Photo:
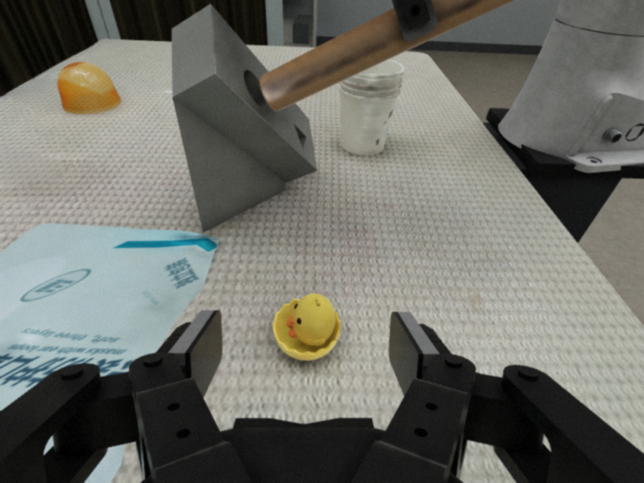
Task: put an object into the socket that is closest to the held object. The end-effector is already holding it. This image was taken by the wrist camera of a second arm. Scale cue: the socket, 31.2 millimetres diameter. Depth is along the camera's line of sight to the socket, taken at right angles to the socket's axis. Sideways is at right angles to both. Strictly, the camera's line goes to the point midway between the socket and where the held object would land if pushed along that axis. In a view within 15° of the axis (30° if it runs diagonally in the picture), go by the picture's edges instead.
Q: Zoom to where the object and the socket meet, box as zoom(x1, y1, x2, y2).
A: zoom(190, 10, 380, 200)
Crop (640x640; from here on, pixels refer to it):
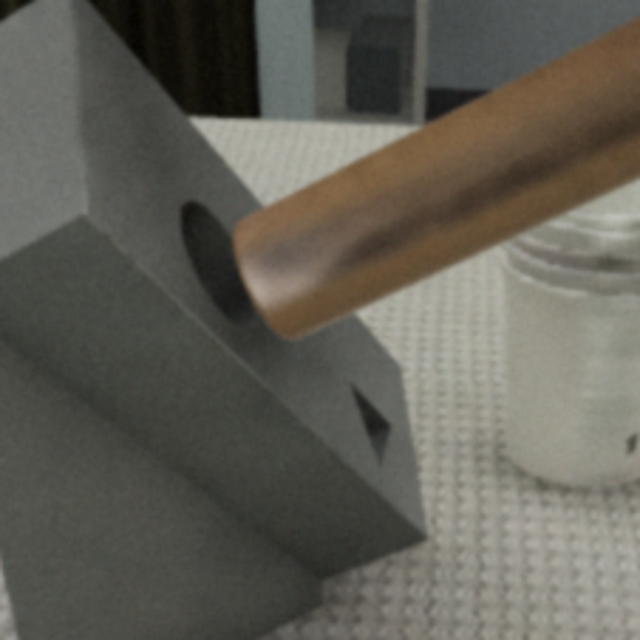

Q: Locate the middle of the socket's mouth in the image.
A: (219,265)

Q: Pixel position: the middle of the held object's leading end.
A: (264,283)

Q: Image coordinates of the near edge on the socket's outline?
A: (197,275)

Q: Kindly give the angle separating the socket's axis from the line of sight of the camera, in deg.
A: 68.1

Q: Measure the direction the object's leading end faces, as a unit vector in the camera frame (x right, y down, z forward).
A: [-0.89, 0.27, 0.36]

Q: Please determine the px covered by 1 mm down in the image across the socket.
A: 4.5

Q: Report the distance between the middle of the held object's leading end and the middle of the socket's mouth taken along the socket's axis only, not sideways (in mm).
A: 12.3

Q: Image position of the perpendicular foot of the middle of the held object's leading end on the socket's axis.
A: (261,243)

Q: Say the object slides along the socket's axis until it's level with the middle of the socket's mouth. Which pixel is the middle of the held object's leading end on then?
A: (221,304)

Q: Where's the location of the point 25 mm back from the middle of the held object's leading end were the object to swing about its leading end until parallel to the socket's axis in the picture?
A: (355,238)

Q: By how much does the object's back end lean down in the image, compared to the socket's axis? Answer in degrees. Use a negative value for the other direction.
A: +0.2

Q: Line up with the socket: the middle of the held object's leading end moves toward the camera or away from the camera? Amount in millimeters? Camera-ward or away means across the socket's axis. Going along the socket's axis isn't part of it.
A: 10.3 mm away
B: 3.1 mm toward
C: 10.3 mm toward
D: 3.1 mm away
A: A

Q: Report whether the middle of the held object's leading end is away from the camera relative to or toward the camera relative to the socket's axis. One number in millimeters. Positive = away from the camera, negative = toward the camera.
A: -10.3
